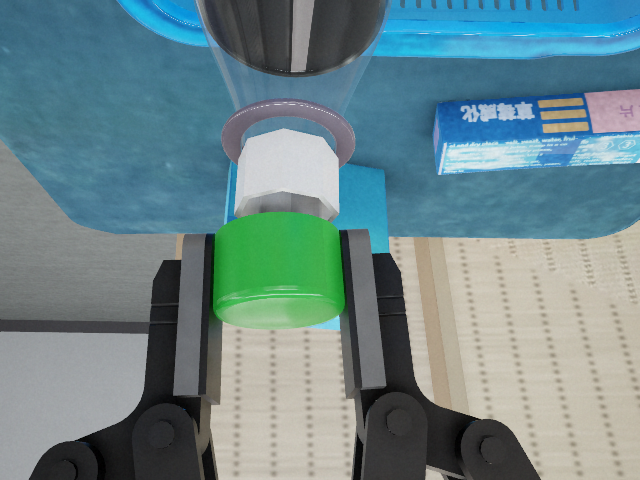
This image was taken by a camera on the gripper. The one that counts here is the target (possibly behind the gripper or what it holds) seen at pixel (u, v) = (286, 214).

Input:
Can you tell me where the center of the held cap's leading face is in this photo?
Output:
[277, 239]
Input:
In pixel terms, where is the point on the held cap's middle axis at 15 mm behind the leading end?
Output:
[279, 298]
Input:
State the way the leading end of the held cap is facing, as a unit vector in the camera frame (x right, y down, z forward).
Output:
[-0.06, -0.91, 0.40]
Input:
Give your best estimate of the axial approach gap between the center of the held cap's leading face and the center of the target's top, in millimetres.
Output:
4.3 mm
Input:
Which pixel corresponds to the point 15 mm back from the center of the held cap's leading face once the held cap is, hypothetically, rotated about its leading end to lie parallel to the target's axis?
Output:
[275, 297]
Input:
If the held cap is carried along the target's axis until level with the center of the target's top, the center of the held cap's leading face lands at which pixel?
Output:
[278, 224]
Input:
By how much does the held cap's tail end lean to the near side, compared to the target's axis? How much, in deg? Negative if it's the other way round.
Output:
-1
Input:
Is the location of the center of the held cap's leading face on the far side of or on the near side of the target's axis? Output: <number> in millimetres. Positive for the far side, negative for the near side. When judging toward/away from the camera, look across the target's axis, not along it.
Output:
5.4
